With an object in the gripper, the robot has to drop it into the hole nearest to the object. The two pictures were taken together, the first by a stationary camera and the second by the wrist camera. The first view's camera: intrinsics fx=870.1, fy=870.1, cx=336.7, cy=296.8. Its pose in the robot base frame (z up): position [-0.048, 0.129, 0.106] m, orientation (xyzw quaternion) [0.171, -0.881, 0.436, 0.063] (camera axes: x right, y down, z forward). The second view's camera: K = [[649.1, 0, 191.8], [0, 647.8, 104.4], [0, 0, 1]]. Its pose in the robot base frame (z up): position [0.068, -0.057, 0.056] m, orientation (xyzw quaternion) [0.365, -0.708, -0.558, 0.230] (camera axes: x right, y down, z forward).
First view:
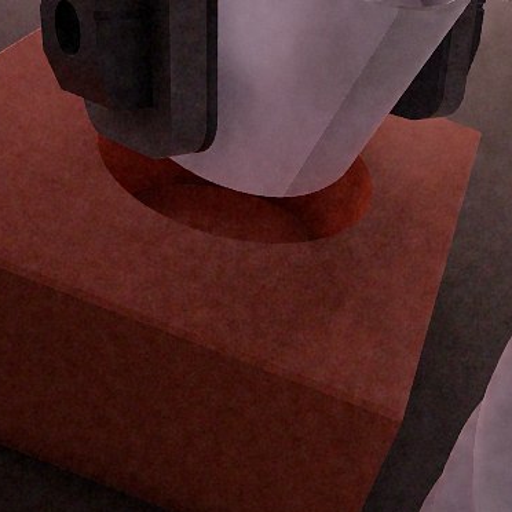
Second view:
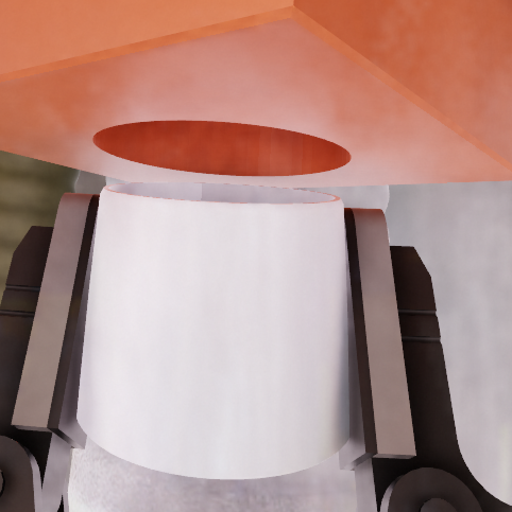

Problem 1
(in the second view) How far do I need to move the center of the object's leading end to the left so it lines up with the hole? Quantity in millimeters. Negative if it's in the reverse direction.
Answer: 0.6

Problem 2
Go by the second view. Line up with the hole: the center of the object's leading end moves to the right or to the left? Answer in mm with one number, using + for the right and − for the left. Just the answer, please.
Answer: -0.6

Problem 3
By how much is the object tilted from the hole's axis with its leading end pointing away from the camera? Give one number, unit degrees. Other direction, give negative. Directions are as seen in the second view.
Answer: -13

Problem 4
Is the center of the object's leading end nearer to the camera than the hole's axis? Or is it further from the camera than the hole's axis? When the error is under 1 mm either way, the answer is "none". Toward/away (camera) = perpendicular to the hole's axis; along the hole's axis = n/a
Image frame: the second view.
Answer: nearer

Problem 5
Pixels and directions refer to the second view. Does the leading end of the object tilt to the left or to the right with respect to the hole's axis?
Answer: left

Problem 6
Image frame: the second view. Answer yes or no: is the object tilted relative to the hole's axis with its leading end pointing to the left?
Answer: yes

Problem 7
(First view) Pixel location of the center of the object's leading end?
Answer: (239, 105)

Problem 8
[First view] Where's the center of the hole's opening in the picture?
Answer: (240, 157)

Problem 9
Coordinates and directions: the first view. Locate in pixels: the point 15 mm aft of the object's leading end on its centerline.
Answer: (274, 28)

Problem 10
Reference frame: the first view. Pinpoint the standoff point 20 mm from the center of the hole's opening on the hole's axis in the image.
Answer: (267, 41)

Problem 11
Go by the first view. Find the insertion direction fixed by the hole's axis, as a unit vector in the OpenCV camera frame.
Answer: [-0.26, 0.75, 0.61]

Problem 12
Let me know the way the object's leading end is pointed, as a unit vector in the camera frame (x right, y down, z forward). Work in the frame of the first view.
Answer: [-0.41, 0.60, 0.69]

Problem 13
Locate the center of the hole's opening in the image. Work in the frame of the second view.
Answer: (220, 153)

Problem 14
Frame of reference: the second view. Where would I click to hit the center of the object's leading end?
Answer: (220, 191)

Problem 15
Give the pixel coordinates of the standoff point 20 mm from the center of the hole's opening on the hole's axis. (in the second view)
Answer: (211, 271)

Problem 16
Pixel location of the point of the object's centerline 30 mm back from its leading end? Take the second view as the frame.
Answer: (213, 375)

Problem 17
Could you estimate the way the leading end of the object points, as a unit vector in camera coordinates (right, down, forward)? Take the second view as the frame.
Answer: [0.04, -1.00, 0.05]

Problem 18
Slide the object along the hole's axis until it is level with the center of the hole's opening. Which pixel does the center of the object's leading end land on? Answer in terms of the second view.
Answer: (223, 149)

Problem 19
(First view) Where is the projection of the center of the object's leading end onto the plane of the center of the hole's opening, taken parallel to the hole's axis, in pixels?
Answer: (231, 144)
